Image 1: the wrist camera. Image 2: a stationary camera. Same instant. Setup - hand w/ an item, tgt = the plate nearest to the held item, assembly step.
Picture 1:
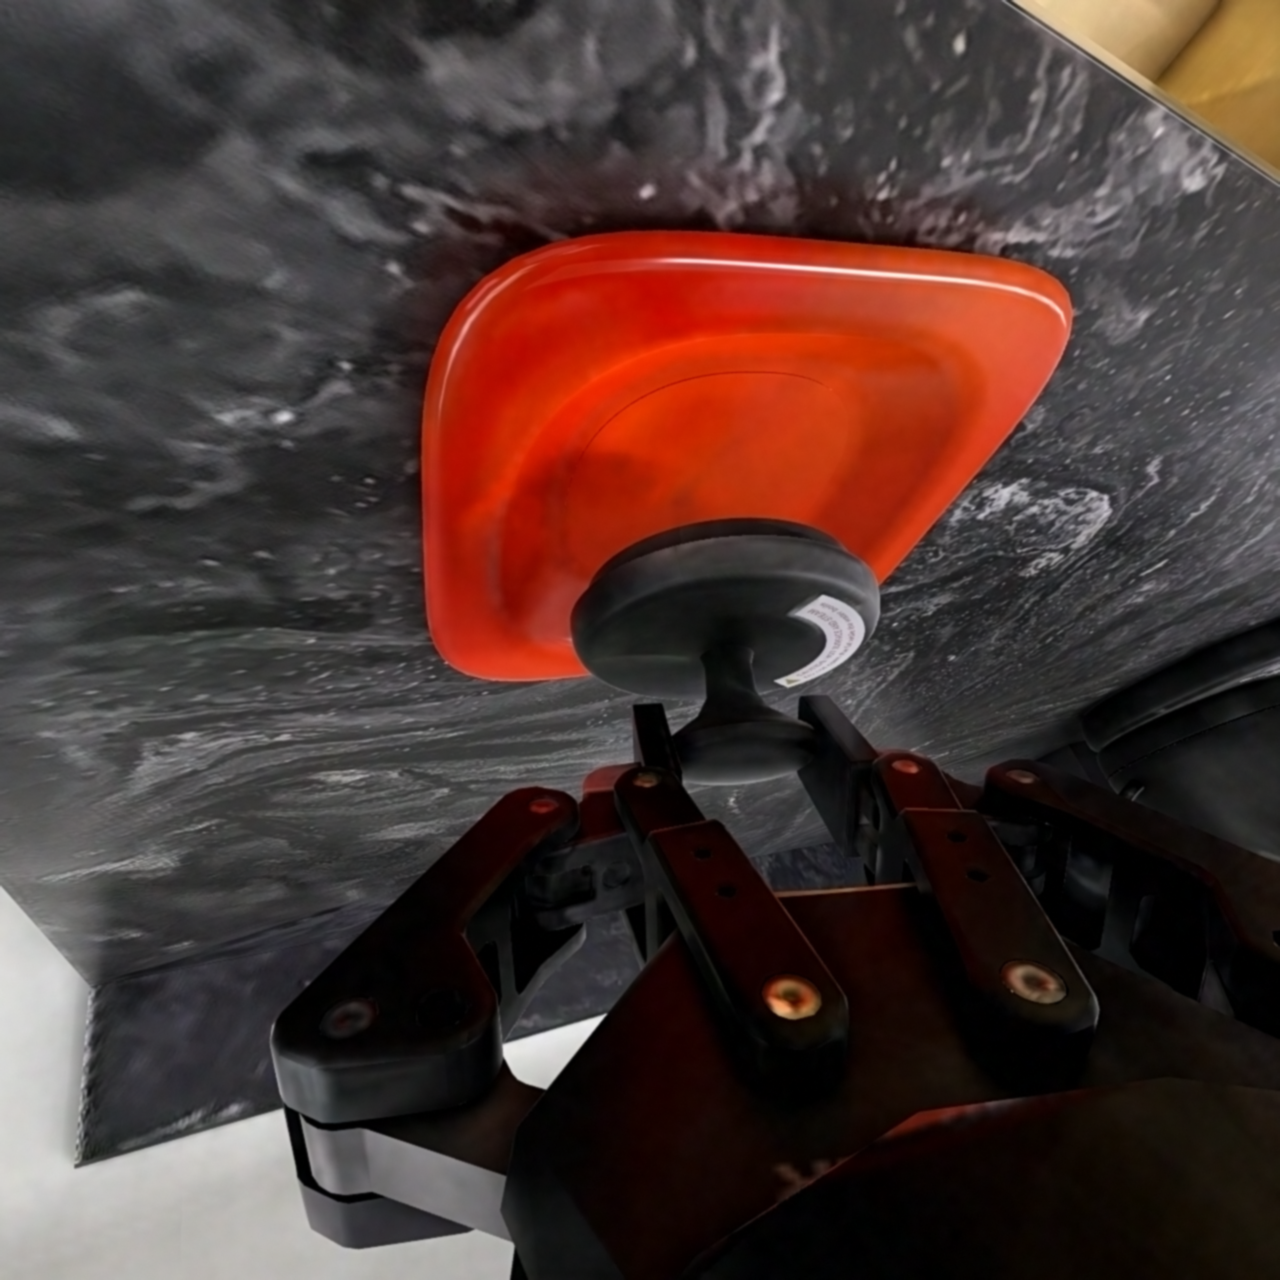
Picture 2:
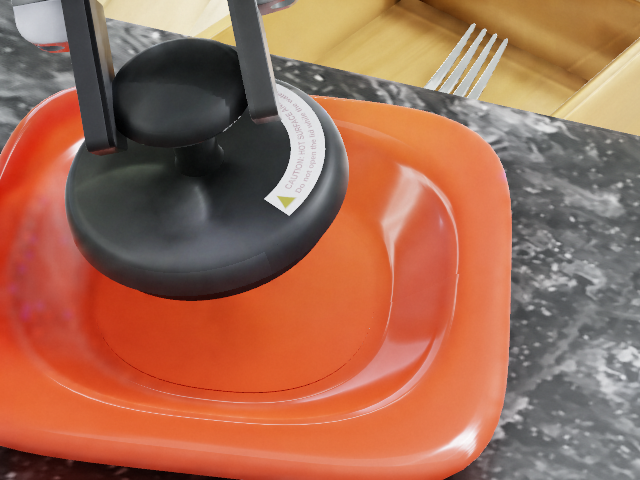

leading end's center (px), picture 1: [718, 593]
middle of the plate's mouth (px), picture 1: [722, 532]
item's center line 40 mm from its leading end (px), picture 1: [738, 746]
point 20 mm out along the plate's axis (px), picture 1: [747, 594]
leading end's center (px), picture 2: [212, 204]
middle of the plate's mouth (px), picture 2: [237, 249]
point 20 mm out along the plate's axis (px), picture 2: [238, 194]
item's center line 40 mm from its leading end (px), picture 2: [180, 94]
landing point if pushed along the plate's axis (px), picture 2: [212, 252]
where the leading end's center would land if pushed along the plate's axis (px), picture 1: [697, 539]

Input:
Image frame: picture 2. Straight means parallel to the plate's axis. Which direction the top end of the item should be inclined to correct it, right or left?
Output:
It should be inclined to the right.

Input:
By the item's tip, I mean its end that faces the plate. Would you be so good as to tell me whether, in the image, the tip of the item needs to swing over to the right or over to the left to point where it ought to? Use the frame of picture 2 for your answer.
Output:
It needs to swing 11° over to the left.

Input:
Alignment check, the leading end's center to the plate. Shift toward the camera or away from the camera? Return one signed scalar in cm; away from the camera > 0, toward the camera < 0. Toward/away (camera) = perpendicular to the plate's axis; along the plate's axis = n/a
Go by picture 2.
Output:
0.13

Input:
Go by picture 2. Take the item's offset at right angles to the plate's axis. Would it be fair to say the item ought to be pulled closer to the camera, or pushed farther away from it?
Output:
pushed

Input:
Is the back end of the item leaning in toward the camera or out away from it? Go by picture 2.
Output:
toward

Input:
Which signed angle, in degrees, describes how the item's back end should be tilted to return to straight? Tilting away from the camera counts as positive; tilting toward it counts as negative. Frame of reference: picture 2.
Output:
+5°
